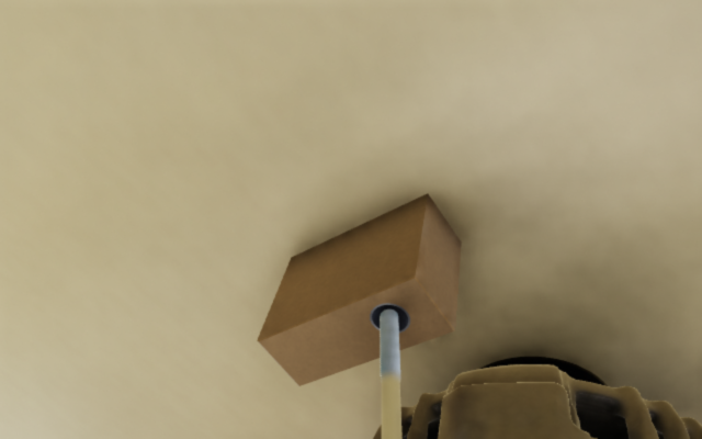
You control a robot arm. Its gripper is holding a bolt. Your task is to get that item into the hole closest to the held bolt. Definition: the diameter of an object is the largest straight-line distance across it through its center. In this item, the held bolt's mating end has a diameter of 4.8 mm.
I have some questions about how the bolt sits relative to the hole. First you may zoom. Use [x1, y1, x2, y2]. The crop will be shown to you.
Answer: [300, 260, 470, 430]
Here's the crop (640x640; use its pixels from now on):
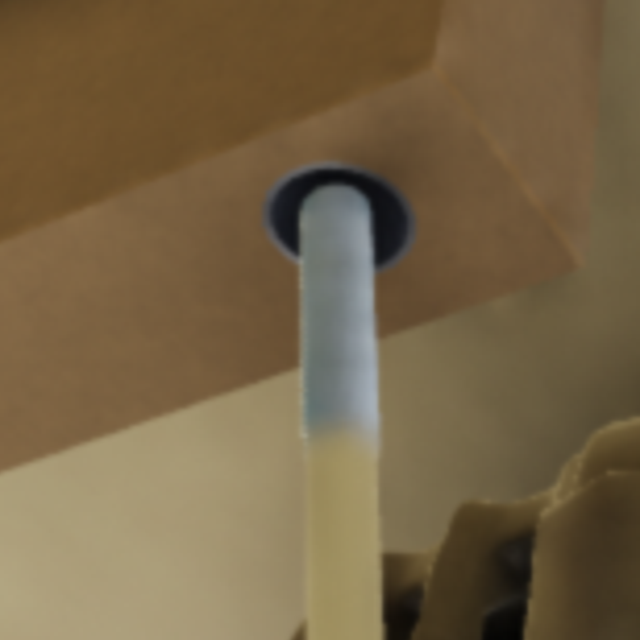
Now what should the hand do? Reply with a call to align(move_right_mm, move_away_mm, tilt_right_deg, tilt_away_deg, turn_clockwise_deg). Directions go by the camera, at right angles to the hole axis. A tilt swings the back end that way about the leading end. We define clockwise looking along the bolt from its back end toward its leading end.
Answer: align(0.4, 2.1, -7, 6, 0)
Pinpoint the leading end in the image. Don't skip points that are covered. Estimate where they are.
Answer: (335, 205)
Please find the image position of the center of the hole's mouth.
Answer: (339, 221)
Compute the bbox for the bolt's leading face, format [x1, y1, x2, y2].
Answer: [301, 178, 370, 233]
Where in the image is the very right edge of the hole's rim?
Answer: (407, 234)
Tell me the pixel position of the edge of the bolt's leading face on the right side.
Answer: (369, 209)
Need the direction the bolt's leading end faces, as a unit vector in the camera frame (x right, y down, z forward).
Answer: [0.04, -0.49, 0.87]
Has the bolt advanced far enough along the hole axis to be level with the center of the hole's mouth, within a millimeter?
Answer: Yes
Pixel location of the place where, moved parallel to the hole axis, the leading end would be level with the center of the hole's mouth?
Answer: (337, 198)
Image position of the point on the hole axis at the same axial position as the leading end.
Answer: (337, 228)
